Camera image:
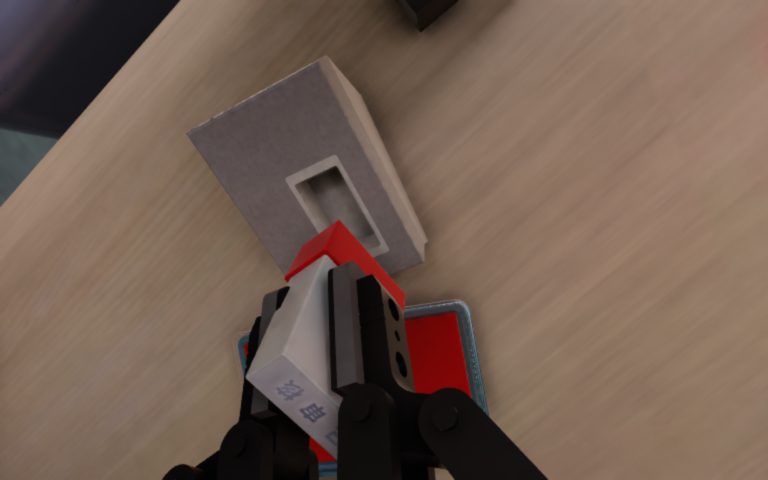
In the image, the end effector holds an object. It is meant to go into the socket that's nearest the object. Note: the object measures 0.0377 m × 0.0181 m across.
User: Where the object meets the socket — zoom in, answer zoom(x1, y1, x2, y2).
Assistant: zoom(200, 70, 610, 480)
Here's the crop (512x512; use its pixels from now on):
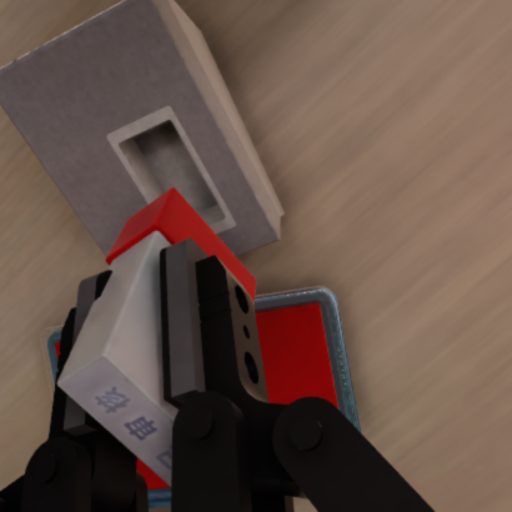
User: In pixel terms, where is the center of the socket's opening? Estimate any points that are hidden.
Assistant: (173, 182)
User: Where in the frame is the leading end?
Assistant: (193, 251)
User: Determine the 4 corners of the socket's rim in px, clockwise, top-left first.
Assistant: (117, 143), (170, 118), (226, 218), (176, 238)
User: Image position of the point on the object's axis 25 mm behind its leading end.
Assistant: (177, 301)
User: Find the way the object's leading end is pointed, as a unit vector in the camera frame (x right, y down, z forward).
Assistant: [0.10, -0.45, 0.89]
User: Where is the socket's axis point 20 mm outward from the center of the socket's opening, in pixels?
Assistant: (162, 210)
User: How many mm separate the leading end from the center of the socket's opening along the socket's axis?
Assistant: 34 mm
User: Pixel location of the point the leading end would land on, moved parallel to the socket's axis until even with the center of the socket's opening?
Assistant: (206, 196)
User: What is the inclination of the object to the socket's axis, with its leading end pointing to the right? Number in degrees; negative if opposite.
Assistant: +2
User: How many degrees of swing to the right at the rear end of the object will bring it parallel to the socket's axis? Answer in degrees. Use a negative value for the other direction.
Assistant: +2
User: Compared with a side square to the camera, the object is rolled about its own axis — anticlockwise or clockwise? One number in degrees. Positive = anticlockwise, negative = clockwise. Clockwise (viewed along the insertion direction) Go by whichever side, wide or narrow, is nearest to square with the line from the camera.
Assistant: -35
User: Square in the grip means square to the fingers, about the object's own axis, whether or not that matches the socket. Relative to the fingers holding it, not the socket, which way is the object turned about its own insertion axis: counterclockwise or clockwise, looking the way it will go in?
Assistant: Counterclockwise
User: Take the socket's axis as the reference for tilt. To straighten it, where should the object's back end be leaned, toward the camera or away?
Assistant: It should be leaned away from the camera.
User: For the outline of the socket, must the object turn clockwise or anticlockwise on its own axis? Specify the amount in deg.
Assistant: 12 degrees clockwise
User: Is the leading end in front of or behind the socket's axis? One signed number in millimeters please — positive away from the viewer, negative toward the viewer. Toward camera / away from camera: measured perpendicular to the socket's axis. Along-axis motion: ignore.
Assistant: +2
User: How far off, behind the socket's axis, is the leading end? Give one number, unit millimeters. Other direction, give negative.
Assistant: +2
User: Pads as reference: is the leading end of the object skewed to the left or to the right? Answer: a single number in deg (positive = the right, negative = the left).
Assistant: 0
